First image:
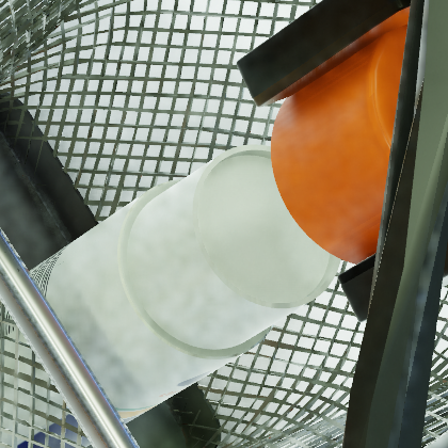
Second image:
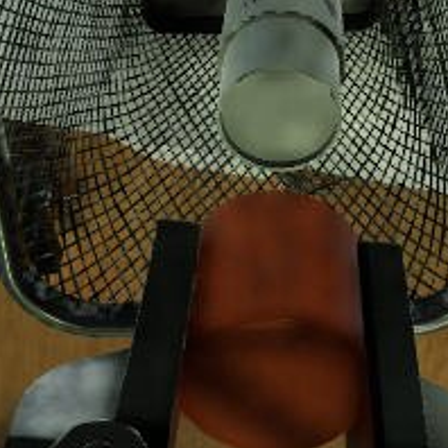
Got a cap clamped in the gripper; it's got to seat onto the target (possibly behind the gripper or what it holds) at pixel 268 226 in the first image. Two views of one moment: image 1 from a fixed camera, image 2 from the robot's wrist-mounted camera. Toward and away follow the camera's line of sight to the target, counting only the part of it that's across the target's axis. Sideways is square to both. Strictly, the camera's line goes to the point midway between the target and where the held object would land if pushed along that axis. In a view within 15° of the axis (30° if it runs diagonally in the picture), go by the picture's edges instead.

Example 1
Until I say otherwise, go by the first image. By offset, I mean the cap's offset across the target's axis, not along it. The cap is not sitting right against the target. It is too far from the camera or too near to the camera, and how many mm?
Too near to the camera, by 5.1 mm.
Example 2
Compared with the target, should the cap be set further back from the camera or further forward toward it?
Further back
